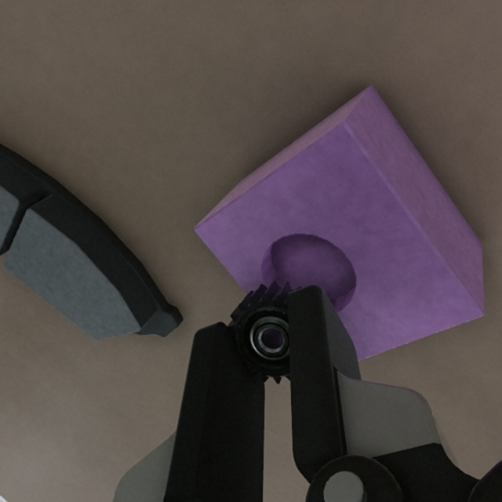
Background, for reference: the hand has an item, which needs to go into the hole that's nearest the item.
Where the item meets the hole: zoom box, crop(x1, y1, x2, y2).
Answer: crop(190, 160, 460, 430)
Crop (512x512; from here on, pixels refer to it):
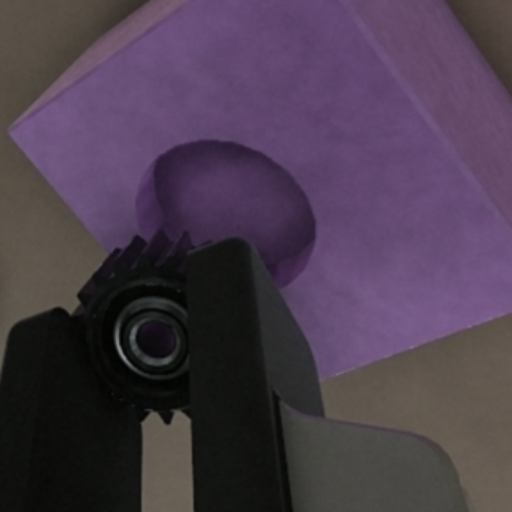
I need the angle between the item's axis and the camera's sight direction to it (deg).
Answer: 23°
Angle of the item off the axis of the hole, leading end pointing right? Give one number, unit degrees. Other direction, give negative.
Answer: 0
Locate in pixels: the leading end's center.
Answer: [172, 306]
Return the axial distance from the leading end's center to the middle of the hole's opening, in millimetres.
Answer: 5 mm
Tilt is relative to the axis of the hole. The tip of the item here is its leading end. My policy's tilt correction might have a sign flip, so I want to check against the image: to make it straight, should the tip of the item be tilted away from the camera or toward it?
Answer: The tip should be tilted toward the camera.
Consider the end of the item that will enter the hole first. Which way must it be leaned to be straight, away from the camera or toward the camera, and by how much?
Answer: Toward the camera, 19°
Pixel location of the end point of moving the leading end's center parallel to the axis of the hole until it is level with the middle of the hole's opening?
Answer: [185, 282]
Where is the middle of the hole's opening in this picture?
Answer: [222, 222]
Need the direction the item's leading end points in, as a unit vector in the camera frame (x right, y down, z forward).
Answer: [0.24, -0.21, 0.95]
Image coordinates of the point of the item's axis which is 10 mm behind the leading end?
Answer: [156, 338]
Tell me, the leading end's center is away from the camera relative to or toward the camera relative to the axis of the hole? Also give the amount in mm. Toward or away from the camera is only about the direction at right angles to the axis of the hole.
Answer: Away, 11 mm
